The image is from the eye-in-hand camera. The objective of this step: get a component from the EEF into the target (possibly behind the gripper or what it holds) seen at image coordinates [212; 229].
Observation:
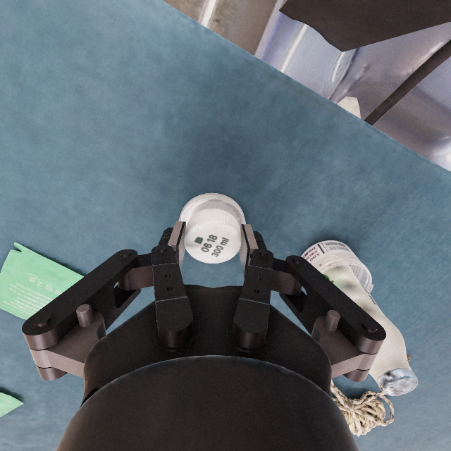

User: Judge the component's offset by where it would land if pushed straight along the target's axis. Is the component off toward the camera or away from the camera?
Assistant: toward the camera
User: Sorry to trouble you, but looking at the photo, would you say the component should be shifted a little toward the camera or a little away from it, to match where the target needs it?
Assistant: away
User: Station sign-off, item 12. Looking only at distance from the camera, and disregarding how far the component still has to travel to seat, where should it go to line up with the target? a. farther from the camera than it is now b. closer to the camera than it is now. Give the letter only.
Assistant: a
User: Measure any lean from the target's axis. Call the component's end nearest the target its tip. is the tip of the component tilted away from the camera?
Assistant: no
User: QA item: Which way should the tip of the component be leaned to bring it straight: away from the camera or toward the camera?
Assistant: The tip should be leaned 9° away from the camera.
